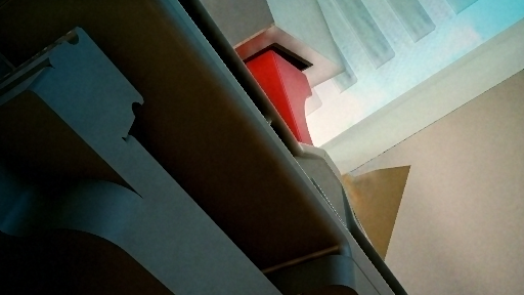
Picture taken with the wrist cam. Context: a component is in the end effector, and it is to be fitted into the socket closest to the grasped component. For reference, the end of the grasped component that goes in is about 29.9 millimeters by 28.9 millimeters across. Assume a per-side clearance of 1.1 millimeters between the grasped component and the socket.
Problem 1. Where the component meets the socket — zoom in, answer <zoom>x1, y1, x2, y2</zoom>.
<zoom>160, 0, 360, 200</zoom>
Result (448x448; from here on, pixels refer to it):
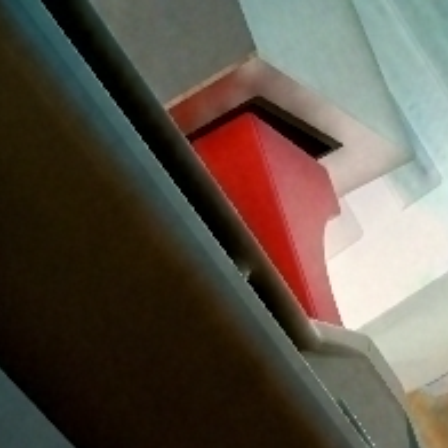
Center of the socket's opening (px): [213, 172]
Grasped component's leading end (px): [212, 180]
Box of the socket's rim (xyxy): [84, 102, 332, 228]
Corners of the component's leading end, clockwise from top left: [88, 196], [248, 107], [327, 166], [182, 240]
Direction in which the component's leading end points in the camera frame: [-0.26, -0.91, 0.33]
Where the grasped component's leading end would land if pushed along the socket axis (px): [208, 170]
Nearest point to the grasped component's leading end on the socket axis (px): [217, 183]

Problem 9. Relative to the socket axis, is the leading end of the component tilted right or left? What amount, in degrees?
3° right

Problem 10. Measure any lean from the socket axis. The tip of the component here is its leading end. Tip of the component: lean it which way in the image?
Left

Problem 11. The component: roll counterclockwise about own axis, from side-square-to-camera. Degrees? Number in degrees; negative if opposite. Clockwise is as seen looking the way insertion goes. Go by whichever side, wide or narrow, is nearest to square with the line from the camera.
+23

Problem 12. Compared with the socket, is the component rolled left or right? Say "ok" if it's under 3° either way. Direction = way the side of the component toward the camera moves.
ok

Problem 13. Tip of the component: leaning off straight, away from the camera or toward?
Away

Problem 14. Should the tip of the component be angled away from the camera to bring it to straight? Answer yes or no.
no

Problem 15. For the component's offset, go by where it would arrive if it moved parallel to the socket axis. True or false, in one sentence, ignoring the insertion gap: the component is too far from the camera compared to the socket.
False, it is not too far from the camera.

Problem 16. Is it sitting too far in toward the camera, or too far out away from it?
Too far in toward the camera
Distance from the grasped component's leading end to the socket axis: 2 mm
